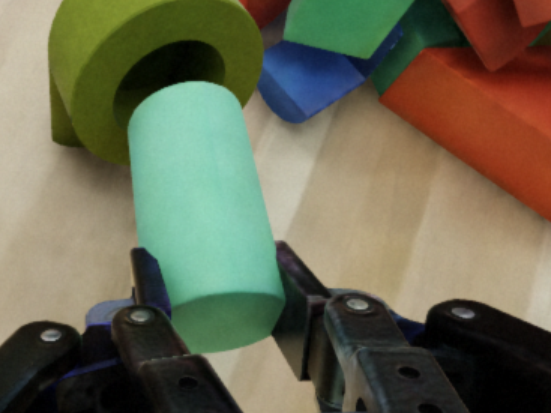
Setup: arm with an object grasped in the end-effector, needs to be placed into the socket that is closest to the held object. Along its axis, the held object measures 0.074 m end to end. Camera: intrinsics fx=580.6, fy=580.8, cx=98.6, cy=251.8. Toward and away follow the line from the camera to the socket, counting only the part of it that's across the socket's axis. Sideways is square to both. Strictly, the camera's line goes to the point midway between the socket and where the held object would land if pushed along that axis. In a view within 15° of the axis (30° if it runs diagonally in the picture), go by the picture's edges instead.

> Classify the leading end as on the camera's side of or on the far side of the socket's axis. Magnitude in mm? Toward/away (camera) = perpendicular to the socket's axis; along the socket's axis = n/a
2.9 mm to the far side
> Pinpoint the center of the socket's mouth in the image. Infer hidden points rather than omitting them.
(169, 92)
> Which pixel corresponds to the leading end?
(183, 123)
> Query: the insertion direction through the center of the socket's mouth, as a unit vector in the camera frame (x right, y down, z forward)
[-0.29, -0.78, 0.56]
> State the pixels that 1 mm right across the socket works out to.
3.1
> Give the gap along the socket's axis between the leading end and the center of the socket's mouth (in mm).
12.5
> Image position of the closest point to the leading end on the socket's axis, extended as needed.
(182, 116)
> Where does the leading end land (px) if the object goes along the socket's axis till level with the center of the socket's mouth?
(170, 99)
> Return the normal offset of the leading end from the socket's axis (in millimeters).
3.0
